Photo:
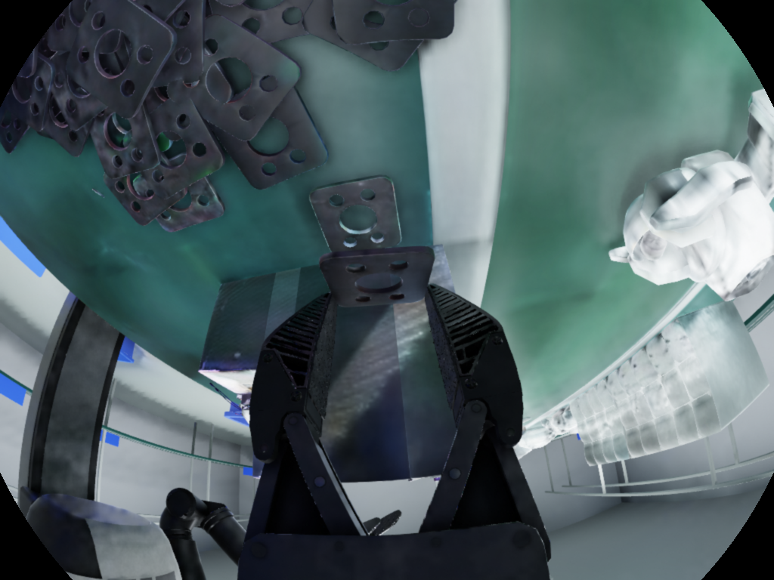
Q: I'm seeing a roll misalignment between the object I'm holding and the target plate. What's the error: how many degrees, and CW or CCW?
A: 7° CW
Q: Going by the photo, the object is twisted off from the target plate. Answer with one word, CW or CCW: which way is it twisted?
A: CW
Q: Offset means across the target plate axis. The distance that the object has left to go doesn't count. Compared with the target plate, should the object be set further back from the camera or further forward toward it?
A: Further back
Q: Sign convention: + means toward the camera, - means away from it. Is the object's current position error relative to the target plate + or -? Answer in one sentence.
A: The error is +.
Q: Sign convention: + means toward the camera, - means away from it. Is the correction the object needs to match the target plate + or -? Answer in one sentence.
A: The correction is -.
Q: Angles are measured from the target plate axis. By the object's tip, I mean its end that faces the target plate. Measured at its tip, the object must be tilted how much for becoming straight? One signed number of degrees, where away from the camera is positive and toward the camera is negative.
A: +13°
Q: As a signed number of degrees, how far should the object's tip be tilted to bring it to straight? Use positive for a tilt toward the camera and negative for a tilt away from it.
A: -13°
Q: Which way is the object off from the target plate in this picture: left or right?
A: right
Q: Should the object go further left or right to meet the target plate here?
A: left
